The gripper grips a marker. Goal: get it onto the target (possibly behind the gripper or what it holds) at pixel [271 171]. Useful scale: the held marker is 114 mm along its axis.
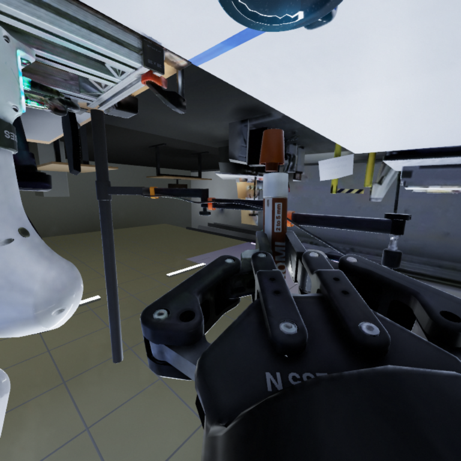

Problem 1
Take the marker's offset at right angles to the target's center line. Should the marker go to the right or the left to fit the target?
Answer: It should go to the left.
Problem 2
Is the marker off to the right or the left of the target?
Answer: It's off to the right.
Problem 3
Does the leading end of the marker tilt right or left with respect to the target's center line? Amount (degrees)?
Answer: left, 2 degrees
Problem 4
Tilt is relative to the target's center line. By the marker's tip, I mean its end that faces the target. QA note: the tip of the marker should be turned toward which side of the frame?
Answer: Right
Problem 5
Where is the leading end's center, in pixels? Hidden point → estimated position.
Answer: x=275, y=174
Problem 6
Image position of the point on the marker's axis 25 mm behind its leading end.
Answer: x=275, y=209
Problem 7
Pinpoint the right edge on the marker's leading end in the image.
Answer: x=288, y=174
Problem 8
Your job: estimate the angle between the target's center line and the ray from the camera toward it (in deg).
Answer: 85 degrees
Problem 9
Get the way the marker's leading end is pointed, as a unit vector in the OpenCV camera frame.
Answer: [0.00, -1.00, -0.09]
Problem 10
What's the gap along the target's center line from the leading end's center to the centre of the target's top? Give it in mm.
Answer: 3 mm
